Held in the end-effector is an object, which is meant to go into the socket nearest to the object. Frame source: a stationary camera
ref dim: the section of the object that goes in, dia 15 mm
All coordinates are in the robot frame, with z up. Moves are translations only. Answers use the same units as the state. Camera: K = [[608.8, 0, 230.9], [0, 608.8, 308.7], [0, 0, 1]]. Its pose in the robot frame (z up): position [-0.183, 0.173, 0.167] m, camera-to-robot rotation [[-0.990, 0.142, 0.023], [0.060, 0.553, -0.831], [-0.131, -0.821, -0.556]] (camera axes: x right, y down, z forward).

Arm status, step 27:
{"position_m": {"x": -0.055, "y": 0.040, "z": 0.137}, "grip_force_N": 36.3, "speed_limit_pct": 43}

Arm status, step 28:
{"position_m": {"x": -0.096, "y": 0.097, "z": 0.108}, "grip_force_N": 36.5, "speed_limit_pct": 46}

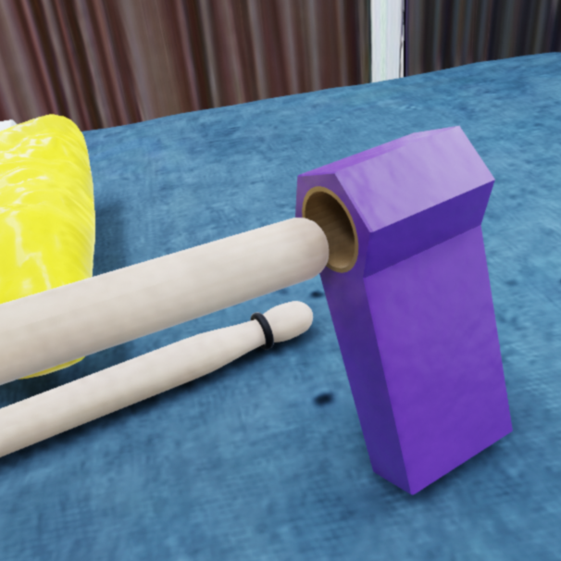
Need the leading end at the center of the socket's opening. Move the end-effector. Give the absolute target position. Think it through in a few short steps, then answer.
Now at {"x": -0.096, "y": 0.097, "z": 0.108}
Move by {"x": -0.002, "y": 0.001, "z": 0.004}
x: -0.096 - 0.002 = -0.098
y: 0.097 + 0.001 = 0.098
z: 0.108 + 0.004 = 0.112
=> {"x": -0.098, "y": 0.098, "z": 0.112}
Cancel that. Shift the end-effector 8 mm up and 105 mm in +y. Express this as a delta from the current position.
{"x": 0.000, "y": 0.105, "z": 0.008}
